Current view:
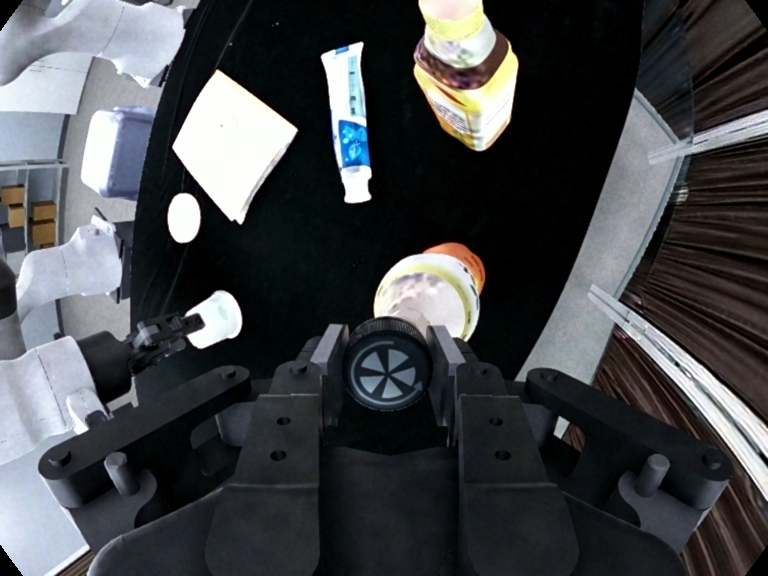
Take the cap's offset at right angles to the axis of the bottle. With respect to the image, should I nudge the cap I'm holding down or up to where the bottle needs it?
down

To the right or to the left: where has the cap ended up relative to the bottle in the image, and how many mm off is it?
To the right, 2.6 mm

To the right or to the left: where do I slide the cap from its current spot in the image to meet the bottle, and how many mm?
To the left, 2.6 mm

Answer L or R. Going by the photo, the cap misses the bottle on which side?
R

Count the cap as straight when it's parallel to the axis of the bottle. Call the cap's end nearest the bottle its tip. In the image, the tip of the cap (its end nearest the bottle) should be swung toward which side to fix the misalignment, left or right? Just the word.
right

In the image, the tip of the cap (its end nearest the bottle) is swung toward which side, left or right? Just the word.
left
